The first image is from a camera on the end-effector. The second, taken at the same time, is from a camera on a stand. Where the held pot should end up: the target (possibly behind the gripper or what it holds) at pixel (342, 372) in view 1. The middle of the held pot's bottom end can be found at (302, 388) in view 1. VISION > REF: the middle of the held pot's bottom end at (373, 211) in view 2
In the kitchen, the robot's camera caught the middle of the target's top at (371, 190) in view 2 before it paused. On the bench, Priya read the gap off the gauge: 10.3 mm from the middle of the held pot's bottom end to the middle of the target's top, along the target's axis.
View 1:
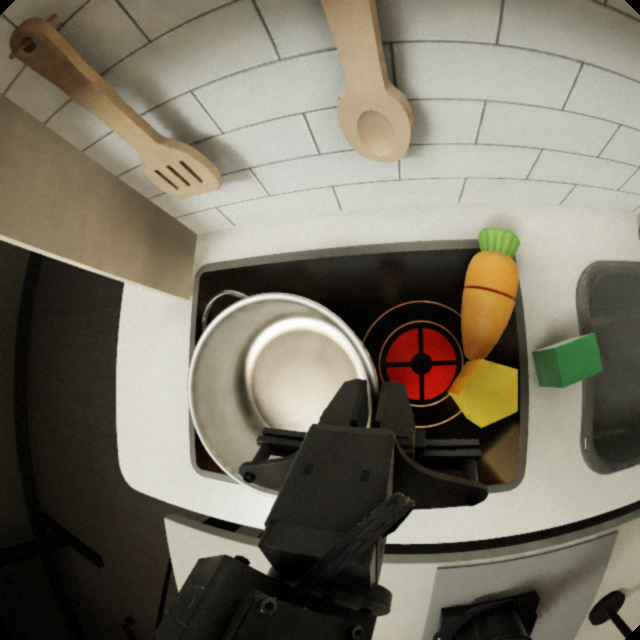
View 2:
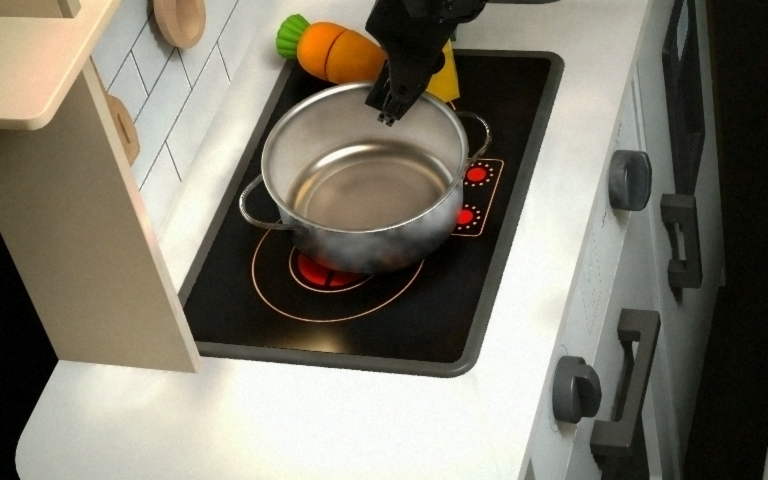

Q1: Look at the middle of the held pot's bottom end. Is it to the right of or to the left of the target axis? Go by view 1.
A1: left

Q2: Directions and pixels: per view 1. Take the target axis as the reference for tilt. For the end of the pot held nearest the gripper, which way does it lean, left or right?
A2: left

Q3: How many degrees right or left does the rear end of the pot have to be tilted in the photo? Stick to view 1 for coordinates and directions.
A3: 3° right.

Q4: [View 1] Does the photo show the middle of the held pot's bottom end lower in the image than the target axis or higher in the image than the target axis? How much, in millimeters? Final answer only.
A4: lower, 11 mm

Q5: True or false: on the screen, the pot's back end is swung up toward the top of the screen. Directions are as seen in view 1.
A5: False
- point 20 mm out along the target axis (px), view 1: (337, 372)
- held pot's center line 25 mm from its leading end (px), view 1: (288, 394)
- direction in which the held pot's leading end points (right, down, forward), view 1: [0.30, 0.06, 0.95]
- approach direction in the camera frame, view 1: [0.25, 0.17, 0.95]
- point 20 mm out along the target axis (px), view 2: (364, 167)
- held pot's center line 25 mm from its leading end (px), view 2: (369, 184)
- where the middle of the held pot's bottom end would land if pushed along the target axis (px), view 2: (376, 223)
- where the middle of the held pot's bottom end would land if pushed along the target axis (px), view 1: (306, 387)
